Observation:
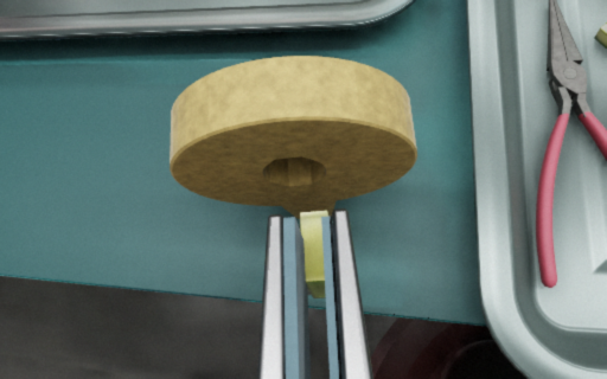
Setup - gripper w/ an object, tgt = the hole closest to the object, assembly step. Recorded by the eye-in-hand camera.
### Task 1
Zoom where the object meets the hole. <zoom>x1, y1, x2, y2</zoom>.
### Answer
<zoom>160, 120, 390, 350</zoom>
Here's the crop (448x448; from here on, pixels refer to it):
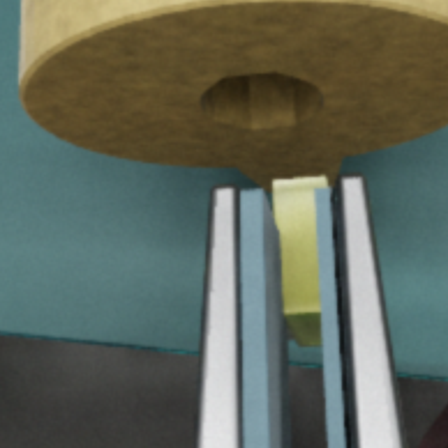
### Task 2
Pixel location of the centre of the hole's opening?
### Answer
[262, 103]
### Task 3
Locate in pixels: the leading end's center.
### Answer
[307, 204]
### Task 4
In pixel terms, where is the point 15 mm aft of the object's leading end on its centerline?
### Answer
[313, 296]
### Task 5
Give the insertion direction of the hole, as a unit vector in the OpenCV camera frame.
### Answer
[-0.06, -0.95, 0.31]
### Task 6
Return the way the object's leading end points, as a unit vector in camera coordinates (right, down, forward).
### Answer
[-0.04, -0.92, 0.39]
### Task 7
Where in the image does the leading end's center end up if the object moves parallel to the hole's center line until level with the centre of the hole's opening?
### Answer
[300, 105]
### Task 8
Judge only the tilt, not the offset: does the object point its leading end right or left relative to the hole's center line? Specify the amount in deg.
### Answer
1 deg right
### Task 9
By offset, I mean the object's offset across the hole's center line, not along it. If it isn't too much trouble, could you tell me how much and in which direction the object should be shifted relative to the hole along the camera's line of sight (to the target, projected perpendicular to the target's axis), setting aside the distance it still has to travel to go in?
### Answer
2.5 mm toward the camera
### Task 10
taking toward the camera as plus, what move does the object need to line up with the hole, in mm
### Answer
+2.5 mm
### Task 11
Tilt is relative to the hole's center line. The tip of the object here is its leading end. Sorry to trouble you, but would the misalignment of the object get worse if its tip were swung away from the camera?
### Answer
Yes
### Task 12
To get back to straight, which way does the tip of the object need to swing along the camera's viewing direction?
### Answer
Toward the camera
